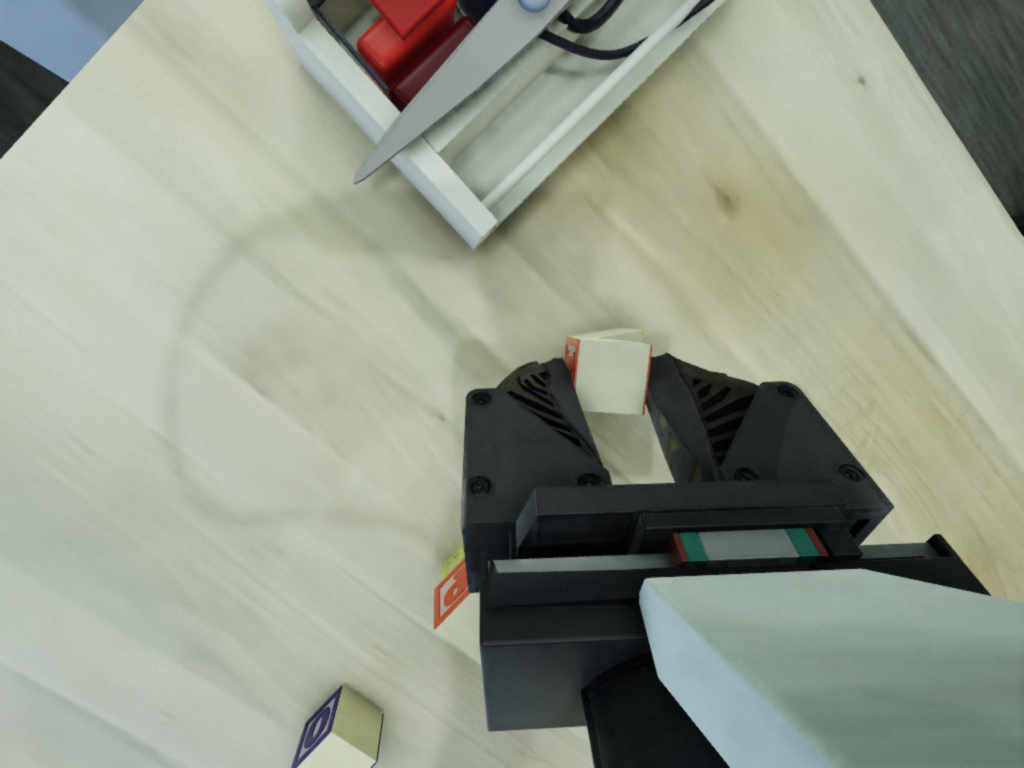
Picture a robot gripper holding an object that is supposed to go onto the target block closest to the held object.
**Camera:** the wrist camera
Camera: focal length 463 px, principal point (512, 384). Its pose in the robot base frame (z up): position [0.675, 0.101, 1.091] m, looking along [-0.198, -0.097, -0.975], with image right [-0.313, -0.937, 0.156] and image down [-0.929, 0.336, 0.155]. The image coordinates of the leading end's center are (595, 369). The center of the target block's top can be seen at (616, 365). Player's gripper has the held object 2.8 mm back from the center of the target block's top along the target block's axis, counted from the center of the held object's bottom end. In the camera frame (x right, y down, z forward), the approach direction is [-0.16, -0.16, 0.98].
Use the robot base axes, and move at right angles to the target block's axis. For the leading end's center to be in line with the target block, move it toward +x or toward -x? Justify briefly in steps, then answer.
Move toward the bottom of the picture ≈ -5.1 mm, along [-0.79, 0.61, 0.00]
Move further from the camera ≈ 10.4 mm, along [-0.61, -0.79, 0.00]
x: -5.1 × -0.79 + 10.4 × -0.61 = -2.3 mm
Answer: -x
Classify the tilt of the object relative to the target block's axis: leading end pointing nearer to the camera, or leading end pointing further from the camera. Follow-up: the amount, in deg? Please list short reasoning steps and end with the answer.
Leading end at (595, 369)
20 mm back along its center line: (606, 375)
If it were straight, that would be at (611, 375)
The difference has a component of 4.7 px nearer to the camera
At about 2.24 px/mm, that's 4.7 / 2.24 = 2.1 mm
Its tail end leans asin(2.1 / 20) = 6° that way, so its leading end points further from the camera
Answer: 6 deg further
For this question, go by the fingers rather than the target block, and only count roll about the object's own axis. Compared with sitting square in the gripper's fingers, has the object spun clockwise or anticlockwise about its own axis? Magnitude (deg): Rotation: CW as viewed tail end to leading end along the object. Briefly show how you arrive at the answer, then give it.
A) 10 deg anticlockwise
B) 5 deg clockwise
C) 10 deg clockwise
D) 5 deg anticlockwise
Across its leading end, its midline runs from (592, 400) to (598, 338)
Square in the fingers, that would run from (595, 400) to (595, 338)
So it's rolled about 5° clockwise
Answer: B
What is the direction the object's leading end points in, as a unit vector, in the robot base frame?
[-0.05, -0.10, -0.99]
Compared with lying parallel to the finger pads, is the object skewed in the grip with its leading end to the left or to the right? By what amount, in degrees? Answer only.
0 deg
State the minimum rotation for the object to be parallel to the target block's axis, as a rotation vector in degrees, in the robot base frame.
[5, -3, 0]
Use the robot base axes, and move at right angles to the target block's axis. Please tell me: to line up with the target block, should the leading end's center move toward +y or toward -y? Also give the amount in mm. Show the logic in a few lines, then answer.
Move toward the bottom of the picture ≈ -5.1 mm, along [-0.79, 0.61, 0.00]
Move further from the camera ≈ 10.4 mm, along [-0.61, -0.79, 0.00]
y: -5.1 × 0.61 + 10.4 × -0.79 = -11.3 mm
Answer: 11.3 mm -y
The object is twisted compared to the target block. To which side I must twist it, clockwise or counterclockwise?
Counterclockwise
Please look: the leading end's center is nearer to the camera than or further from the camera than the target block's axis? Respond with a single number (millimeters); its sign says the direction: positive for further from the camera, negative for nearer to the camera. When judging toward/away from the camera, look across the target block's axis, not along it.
-10.4
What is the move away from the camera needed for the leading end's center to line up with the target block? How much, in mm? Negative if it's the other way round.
10.4
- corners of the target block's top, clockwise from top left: (582, 339), (644, 329), (650, 389), (589, 400)
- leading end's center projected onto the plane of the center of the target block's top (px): (593, 368)
